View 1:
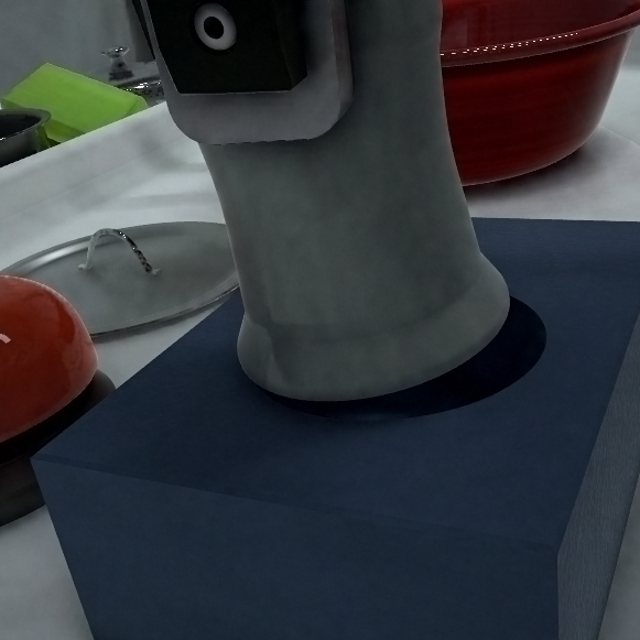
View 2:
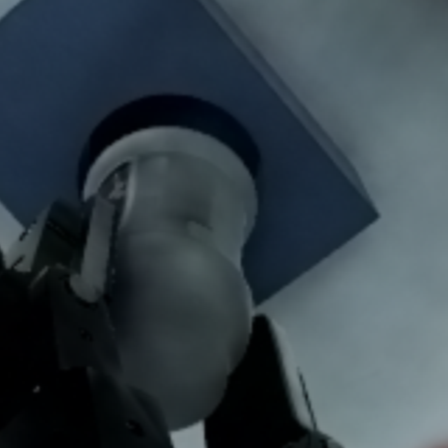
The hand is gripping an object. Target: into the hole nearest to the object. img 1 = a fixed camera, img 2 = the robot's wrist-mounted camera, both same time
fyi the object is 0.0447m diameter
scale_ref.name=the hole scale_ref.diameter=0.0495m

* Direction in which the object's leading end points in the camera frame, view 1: [0.22, 0.85, 0.48]
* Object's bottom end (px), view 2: [169, 203]
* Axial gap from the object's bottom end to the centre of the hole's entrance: 4 mm
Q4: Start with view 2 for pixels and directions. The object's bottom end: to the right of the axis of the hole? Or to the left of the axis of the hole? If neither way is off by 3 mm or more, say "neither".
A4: neither
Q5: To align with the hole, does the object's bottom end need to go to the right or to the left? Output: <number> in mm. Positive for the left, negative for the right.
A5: 0
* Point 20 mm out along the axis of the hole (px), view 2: [166, 215]
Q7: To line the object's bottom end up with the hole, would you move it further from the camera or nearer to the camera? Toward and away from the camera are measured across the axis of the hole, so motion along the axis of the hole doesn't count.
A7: Nearer
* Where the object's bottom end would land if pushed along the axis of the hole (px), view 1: [375, 346]
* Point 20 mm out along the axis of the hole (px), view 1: [382, 227]
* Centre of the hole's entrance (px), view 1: [395, 340]
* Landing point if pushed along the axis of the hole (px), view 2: [170, 197]
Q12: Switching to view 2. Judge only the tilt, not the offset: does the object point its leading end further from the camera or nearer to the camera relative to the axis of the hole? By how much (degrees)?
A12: Nearer, 6°
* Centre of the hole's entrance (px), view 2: [170, 184]
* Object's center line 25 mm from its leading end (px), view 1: [337, 181]
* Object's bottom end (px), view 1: [373, 325]
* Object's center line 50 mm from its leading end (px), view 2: [156, 323]
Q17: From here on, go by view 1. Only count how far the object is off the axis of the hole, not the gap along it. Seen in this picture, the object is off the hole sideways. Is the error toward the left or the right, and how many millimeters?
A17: Toward the left, 3 mm
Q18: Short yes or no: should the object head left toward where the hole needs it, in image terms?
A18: No
